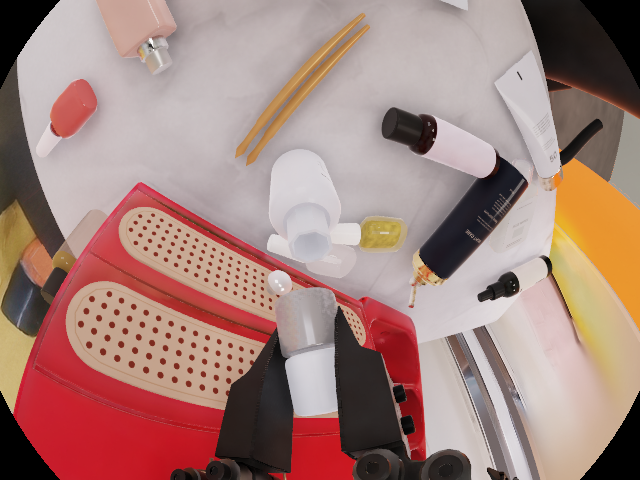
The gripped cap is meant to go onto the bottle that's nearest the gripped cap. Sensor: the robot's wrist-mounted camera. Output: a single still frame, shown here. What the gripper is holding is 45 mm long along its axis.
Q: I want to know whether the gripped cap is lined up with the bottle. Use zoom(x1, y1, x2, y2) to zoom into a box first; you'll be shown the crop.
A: zoom(140, 190, 430, 480)
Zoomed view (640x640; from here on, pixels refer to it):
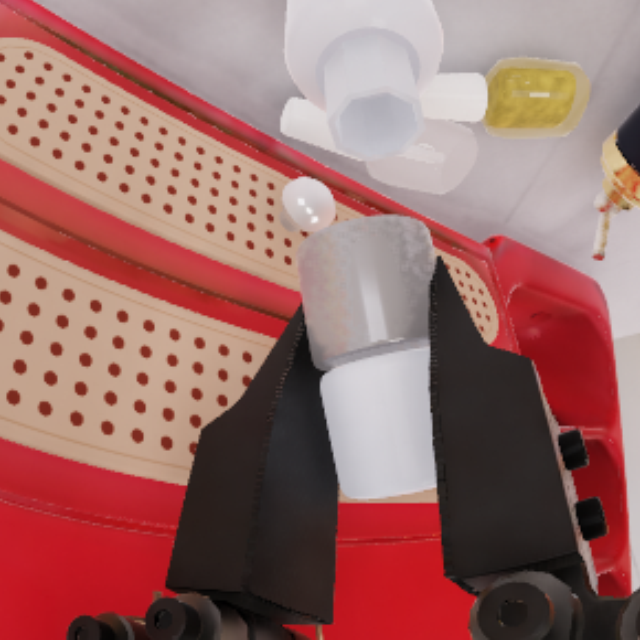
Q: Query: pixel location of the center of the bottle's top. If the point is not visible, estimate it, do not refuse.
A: [377, 125]
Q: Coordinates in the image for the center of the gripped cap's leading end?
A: [362, 242]
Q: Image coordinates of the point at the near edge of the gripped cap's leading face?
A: [357, 215]
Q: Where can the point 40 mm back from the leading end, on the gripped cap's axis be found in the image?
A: [409, 458]
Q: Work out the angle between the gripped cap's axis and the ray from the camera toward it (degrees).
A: 69 degrees
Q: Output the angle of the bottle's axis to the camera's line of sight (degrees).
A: 42 degrees
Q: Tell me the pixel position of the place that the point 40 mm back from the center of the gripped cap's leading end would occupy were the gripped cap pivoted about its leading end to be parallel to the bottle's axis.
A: [390, 455]
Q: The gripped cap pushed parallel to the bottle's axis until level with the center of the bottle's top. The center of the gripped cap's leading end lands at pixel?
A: [352, 161]
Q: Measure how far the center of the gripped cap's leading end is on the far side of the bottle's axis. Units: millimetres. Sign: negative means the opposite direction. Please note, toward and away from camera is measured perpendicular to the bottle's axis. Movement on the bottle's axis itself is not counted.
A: 9.0
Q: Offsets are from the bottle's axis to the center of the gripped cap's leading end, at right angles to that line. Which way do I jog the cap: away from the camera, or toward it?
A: toward
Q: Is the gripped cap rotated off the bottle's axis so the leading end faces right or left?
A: left
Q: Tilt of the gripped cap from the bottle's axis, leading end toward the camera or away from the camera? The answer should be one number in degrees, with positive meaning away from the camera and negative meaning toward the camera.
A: -15
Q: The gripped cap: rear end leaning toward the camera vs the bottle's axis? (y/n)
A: no
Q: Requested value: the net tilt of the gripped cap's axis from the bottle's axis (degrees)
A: 15 degrees
